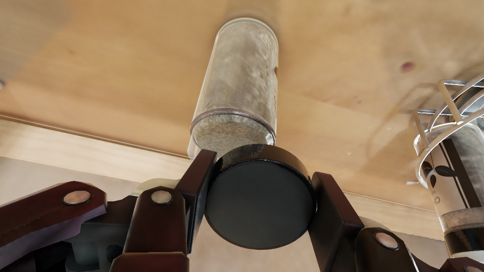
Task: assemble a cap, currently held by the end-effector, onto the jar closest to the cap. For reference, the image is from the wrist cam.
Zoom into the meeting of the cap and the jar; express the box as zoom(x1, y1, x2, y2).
zoom(120, 42, 350, 272)
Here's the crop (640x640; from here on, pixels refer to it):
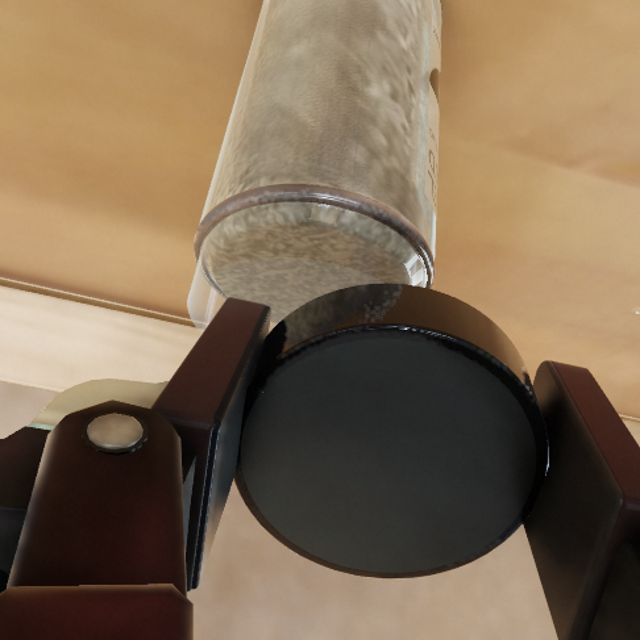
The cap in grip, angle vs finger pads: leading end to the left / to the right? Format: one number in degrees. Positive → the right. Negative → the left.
-1
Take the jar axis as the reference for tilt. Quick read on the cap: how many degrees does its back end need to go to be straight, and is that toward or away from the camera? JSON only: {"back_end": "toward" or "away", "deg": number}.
{"back_end": "away", "deg": 32}
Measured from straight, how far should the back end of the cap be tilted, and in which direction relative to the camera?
32°, away from the camera
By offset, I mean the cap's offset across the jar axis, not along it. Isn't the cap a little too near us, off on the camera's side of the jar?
Yes
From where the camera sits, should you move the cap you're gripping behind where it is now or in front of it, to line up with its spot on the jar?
Behind
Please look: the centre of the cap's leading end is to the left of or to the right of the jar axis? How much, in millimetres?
14.7 mm right
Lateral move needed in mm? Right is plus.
-14.7 mm
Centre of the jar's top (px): (304, 326)
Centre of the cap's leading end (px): (386, 411)
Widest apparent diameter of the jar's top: 240 px
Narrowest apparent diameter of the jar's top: 114 px
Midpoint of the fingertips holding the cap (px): (392, 378)
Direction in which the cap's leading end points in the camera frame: [0.06, -0.40, 0.91]
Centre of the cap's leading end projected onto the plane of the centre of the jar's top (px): (391, 332)
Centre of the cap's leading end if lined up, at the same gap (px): (292, 404)
